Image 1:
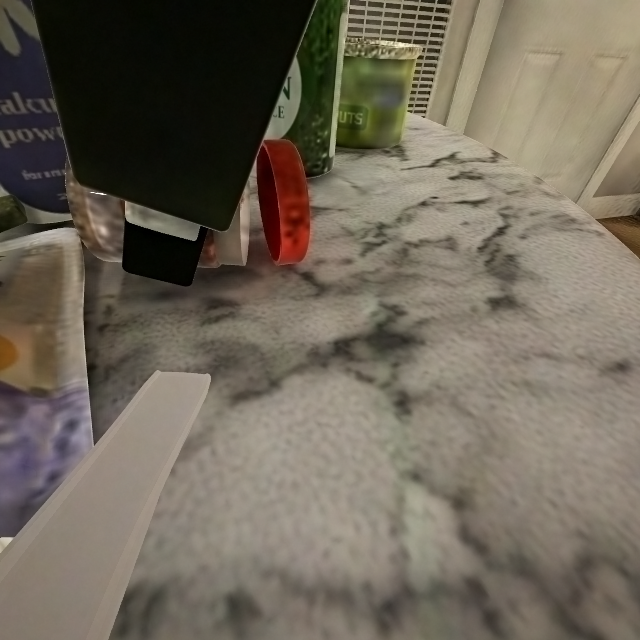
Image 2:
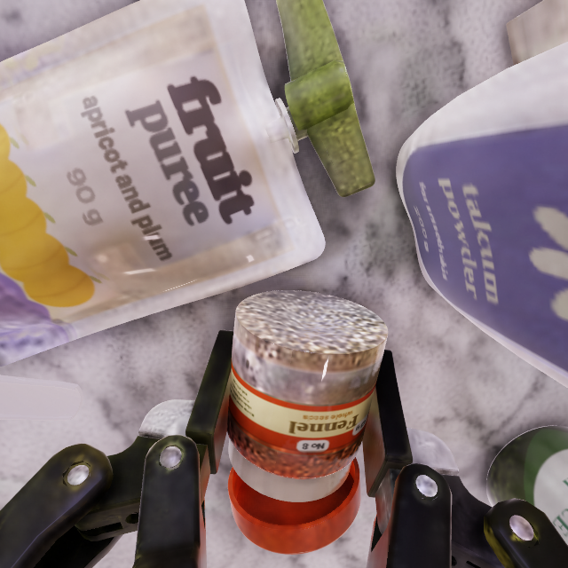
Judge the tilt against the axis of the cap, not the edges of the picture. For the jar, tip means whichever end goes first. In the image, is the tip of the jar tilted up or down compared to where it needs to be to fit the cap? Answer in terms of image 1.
down
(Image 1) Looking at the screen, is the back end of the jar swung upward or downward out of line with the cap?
upward
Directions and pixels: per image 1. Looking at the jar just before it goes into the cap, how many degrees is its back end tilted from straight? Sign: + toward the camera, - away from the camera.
-11°
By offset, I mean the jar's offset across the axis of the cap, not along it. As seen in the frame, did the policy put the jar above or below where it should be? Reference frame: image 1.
Below
